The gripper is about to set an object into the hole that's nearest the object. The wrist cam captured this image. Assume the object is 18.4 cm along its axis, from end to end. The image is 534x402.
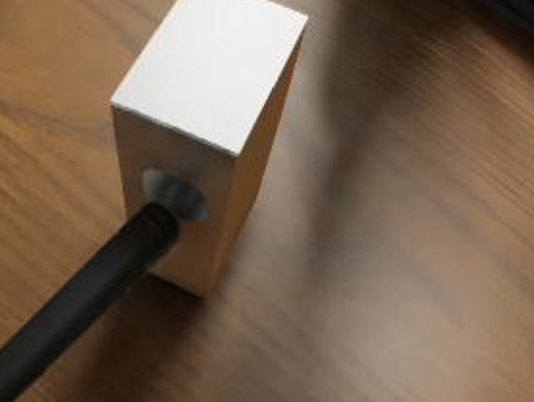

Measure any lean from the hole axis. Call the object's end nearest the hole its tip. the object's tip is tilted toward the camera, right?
yes
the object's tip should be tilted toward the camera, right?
no
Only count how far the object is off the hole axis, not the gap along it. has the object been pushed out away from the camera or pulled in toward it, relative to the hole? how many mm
pushed out away from the camera, 5.8 mm
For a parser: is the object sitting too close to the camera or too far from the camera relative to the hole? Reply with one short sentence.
It is too far from the camera.
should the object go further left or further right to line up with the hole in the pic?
further left
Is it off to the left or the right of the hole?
right
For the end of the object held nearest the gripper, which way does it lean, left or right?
left
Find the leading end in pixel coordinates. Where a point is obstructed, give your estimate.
[171, 214]
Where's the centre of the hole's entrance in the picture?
[174, 197]
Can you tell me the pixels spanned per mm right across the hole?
3.9
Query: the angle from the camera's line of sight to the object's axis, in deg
81
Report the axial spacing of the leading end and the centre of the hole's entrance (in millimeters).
2.1
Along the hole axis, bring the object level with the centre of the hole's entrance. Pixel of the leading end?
[174, 207]
